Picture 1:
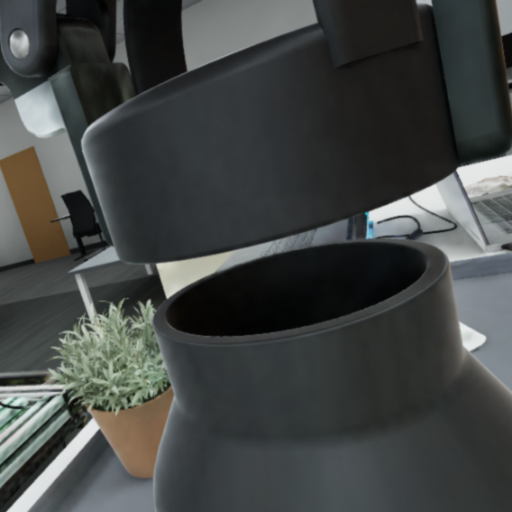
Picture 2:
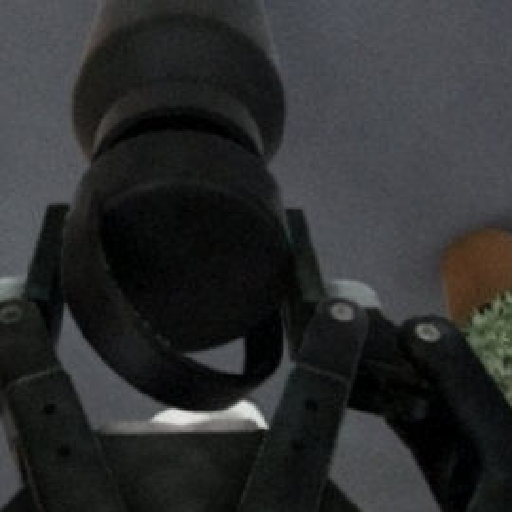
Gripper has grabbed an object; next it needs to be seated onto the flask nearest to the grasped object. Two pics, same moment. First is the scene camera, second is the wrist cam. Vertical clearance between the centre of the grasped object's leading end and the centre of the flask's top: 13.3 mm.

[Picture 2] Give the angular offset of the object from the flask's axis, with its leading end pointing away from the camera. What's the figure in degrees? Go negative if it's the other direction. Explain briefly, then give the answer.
If it were straight, the object would be seen about 38° from end-on
It's seen about 39° from end-on
Its rear end leans 39 - 38 = 1° away from the camera, so its leading end points toward the camera
So: -1

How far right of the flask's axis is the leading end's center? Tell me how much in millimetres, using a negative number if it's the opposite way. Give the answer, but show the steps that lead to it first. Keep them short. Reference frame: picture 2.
Leading end at (178, 219), flask at (178, 182)
Gap along the axis ≈ 13.3 mm
Pushed straight on, it lands at (179, 191)
Its miss has a component of 1.3 px right
Scale that way ≈ 3.36 px/mm
Offset = 1.3 / 3.36 = 0.4 mm
So: 0.4

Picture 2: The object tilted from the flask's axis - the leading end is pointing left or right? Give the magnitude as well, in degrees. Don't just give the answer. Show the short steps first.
Leading end at (178, 219)
50 mm back along its center line: (178, 360)
If it were straight, that would be at (175, 360)
The difference has a component of 2.8 px right
At about 4.52 px/mm, that's 2.8 / 4.52 = 0.6 mm
Its rear end leans asin(0.6 / 50) = 1° that way, so its leading end points left
So: Left, 1°

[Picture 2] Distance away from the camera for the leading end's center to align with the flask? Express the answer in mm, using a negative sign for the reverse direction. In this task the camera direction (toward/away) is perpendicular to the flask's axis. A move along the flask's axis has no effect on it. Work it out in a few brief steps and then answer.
Picture 2: leading end at (178, 219), flask at (178, 182)
Picture 1: leading end at (270, 210), flask at (283, 282)
Let g be the gap along the axis, d the offset away from picture 2's camera, and s the offset to the right in picture 2
s ≈ 0.4 mm
In picture 2 it looks 10.5 mm out along the axis: 0.58 g + 0.82 d = 10.5
In picture 1 it looks 13.7 mm out along the axis: 0.96 g + 0.27 d + 0.09 s = 13.7
Solving: g = 13.3 mm, d = 3.4 mm
So: -3.4
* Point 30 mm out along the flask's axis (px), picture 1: (243, 121)
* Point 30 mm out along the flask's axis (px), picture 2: (176, 249)
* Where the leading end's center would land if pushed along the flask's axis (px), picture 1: (286, 276)

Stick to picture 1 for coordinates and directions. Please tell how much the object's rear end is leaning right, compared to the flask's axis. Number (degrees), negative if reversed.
-1
